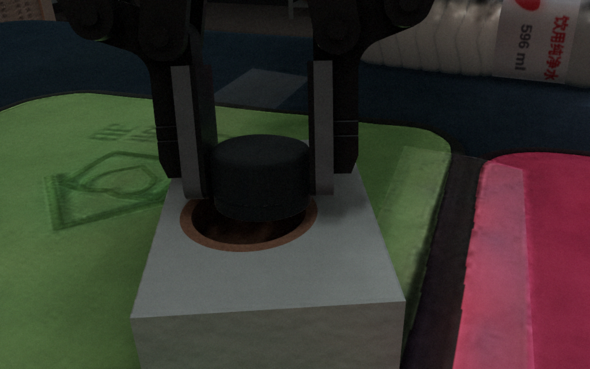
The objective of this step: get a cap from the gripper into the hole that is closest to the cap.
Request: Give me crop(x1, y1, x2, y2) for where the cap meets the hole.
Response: crop(140, 40, 420, 320)
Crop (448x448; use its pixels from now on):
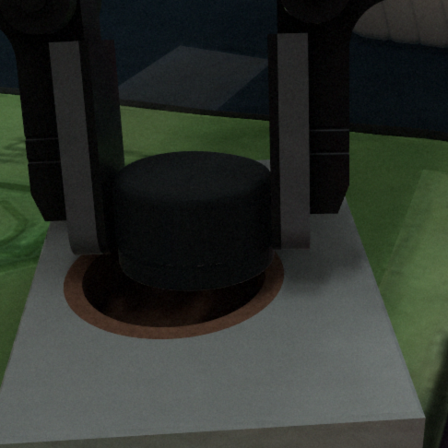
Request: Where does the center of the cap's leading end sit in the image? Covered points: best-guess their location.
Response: (197, 259)
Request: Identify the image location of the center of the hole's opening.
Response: (174, 274)
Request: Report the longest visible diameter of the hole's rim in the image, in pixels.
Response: 184 px
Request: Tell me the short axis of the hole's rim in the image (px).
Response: 96 px
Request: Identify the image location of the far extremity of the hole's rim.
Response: (172, 230)
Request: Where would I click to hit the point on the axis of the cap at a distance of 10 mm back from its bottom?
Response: (195, 210)
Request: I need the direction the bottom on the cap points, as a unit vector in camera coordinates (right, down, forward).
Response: [0.02, 0.93, 0.38]
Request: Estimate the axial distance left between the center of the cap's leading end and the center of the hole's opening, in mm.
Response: 3.5 mm
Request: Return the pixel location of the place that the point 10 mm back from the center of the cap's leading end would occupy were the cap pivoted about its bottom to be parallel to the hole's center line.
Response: (194, 213)
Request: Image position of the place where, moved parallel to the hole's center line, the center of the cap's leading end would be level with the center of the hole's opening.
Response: (198, 275)
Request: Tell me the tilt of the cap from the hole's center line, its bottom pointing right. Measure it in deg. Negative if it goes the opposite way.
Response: -1
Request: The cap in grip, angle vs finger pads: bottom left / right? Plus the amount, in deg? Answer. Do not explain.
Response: left, 1°
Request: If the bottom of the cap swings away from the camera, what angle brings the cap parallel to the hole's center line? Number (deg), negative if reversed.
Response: 7
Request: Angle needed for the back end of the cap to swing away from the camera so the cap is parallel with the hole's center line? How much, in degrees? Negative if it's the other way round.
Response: -7
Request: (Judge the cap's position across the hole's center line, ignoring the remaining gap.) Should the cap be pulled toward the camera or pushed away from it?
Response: pushed
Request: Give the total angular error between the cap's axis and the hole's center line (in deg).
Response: 7°
